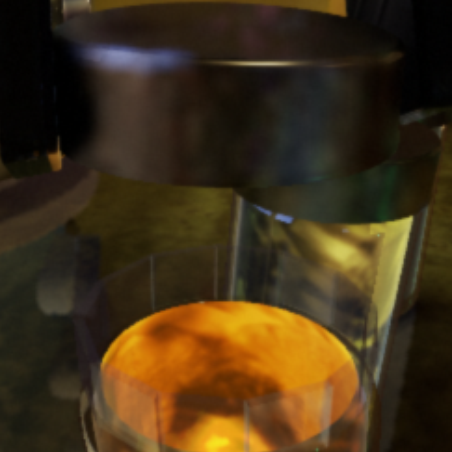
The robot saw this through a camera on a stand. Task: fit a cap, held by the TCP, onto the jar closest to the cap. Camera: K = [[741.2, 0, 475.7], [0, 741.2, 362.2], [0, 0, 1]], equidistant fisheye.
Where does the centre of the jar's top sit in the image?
[227, 309]

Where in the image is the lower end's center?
[225, 123]

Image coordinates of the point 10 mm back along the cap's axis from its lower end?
[230, 47]

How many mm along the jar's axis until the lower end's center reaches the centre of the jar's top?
20.9 mm

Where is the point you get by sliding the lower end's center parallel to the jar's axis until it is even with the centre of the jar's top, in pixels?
[218, 267]

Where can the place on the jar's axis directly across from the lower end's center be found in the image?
[235, 153]

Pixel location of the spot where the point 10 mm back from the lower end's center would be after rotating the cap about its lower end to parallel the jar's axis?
[231, 47]

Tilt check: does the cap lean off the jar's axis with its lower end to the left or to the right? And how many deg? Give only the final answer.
right, 1°

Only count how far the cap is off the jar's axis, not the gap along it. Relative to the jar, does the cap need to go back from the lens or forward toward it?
Forward toward the lens, 11.4 mm.

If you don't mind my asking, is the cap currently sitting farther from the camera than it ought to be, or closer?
farther
